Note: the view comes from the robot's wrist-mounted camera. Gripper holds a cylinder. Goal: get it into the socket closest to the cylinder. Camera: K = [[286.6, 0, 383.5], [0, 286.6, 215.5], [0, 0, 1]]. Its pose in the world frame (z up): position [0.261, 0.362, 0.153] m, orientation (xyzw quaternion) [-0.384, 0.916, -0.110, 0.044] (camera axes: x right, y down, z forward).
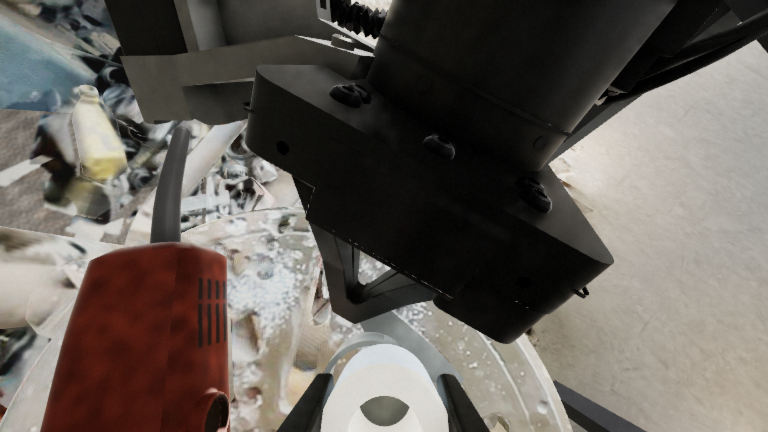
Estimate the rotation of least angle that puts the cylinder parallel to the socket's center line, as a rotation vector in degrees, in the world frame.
[0, -1, 0]
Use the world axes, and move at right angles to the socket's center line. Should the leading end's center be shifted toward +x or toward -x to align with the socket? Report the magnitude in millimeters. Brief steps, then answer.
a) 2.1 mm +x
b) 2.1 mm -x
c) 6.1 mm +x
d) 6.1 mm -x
Move to the right ≈ -5.9 mm, along [-0.74, -0.67, 0.00]
Move away from the viewer ≈ 3.4 mm, along [-0.67, 0.74, 0.00]
x: -5.9 × -0.74 + 3.4 × -0.67 = 2.1 mm
So: a
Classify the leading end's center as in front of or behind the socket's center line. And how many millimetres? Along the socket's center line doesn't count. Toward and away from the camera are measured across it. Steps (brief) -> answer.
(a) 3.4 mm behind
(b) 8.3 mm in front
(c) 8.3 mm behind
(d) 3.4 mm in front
Leading end at (384, 394), socket at (369, 394)
Gap along the axis ≈ 9.4 mm
Pushed straight in, it lands at (384, 385)
Its miss has a component of 9.6 px toward the viewer
Scale that way ≈ 2.84 px/mm
Offset = 9.6 / 2.84 = 3.4 mm
So: d
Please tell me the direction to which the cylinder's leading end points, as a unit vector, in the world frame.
[-0.02, 0.01, -1.00]
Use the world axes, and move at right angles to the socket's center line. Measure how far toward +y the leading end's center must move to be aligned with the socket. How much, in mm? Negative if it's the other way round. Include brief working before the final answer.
Move to the right ≈ -5.9 mm, along [-0.74, -0.67, 0.00]
Move away from the viewer ≈ 3.4 mm, along [-0.67, 0.74, 0.00]
y: -5.9 × -0.67 + 3.4 × 0.74 = 6.5 mm
So: 6.5
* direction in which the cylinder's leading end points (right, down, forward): [0.00, 0.25, 0.97]
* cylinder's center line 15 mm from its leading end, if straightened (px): (384, 412)
